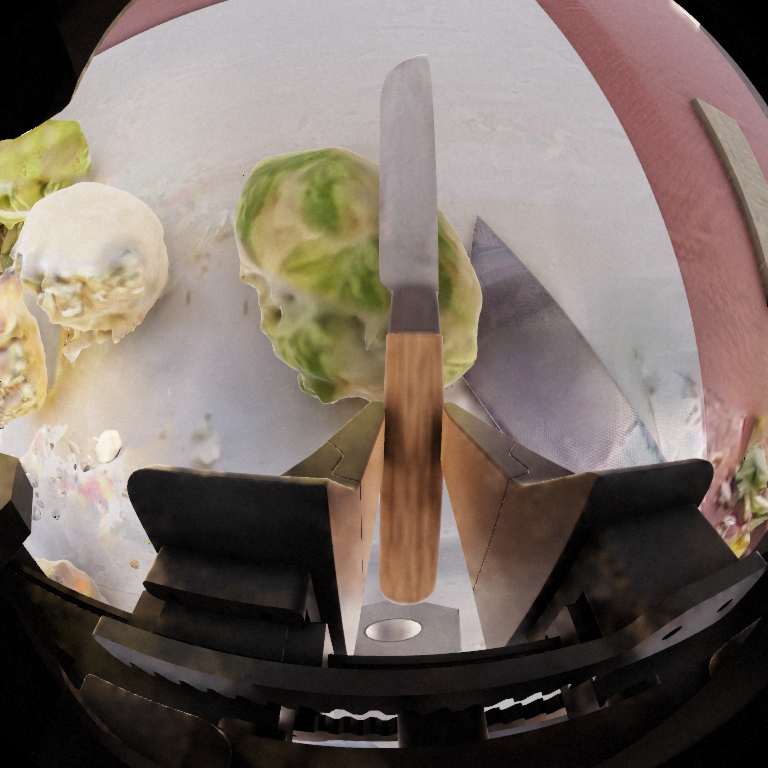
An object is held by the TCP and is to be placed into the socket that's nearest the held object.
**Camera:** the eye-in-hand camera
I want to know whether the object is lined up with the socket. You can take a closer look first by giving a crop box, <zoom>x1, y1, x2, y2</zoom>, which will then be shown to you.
<zoom>200, 380, 580, 760</zoom>
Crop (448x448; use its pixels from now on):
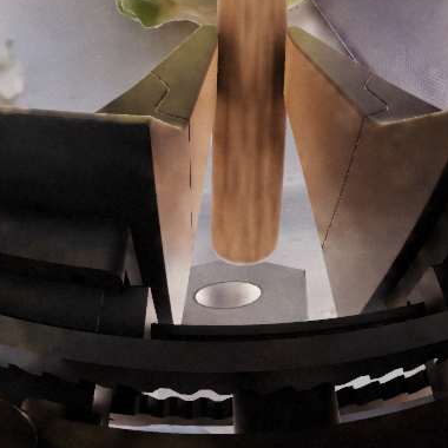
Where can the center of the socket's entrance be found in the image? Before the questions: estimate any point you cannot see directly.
(228, 294)
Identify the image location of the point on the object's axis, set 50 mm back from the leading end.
(249, 117)
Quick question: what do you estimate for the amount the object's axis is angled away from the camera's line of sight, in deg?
47°
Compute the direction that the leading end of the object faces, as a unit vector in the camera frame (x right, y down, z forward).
[0.00, 0.99, 0.15]
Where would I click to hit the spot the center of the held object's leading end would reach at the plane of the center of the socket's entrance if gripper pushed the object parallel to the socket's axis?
(248, 310)
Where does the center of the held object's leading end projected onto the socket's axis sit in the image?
(222, 240)
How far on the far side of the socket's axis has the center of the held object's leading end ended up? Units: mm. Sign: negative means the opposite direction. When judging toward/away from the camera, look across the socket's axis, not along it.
-12
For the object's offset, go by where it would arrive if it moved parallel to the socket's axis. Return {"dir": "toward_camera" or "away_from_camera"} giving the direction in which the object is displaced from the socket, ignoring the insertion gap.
{"dir": "toward_camera"}
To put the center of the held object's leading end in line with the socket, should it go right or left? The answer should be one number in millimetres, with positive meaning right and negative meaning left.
-7
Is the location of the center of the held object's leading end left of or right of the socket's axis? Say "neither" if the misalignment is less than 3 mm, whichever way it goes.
Right
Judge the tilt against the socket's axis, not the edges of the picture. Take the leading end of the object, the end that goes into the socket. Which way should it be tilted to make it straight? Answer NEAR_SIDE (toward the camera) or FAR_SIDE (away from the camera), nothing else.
NEAR_SIDE
